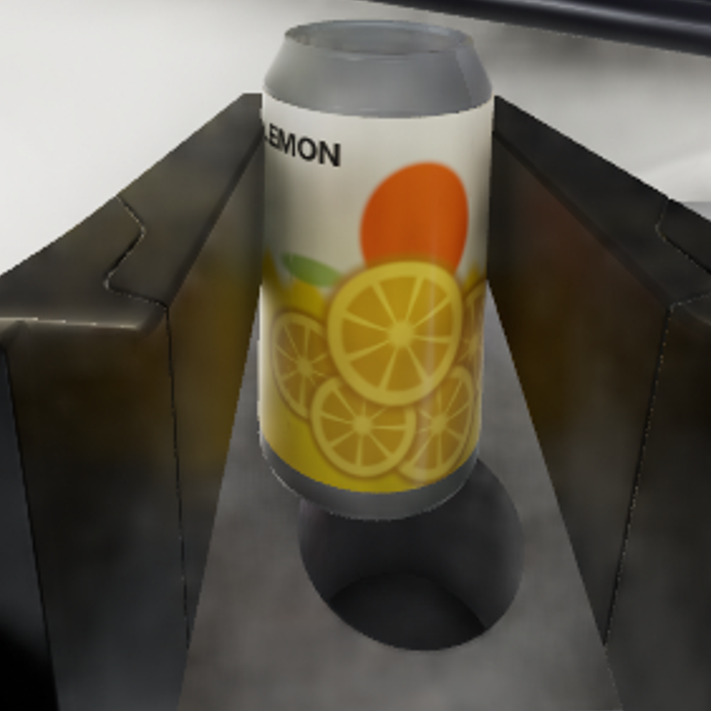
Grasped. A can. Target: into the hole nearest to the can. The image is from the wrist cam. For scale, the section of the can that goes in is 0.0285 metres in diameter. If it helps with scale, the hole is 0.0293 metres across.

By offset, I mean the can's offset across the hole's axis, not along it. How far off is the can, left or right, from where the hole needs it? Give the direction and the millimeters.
5.7 mm left
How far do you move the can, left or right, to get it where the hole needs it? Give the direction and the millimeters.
5.7 mm right
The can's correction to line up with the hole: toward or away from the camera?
Toward
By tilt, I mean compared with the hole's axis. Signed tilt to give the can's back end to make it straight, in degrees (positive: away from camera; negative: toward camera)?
-10°
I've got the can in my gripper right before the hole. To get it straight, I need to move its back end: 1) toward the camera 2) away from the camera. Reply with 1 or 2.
1
